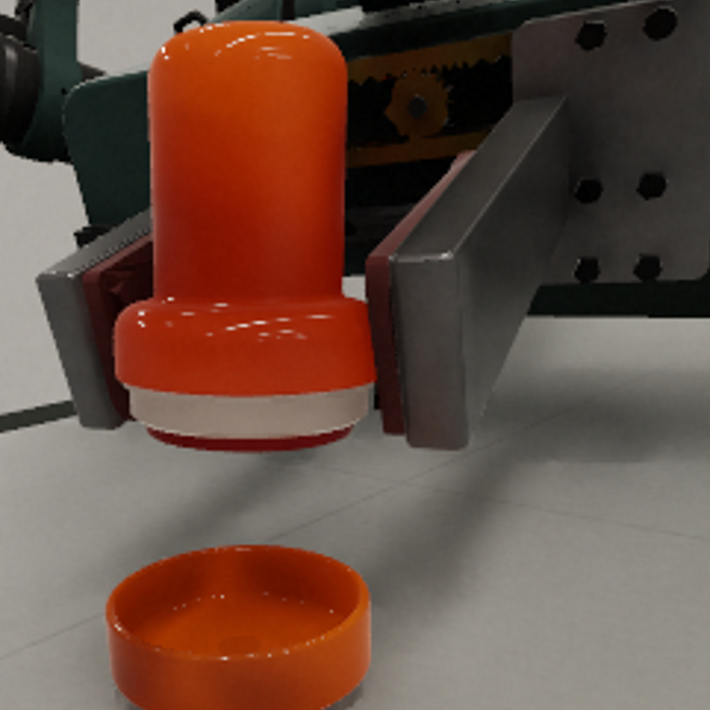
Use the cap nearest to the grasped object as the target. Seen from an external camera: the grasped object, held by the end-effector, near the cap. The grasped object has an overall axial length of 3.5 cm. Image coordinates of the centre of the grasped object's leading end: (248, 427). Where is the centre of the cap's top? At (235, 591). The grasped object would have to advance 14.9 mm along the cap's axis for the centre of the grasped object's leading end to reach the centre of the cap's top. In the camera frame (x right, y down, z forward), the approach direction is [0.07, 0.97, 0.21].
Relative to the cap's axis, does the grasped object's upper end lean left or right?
Right

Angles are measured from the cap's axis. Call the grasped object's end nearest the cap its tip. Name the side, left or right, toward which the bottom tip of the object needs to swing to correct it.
right

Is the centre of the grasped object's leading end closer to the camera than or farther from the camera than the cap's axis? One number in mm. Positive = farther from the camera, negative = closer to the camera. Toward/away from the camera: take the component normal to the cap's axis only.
5
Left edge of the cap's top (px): (104, 599)
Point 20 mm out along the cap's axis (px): (221, 387)
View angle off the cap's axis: 66 deg
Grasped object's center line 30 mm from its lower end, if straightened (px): (227, 105)
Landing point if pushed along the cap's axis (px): (258, 569)
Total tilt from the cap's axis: 3 deg
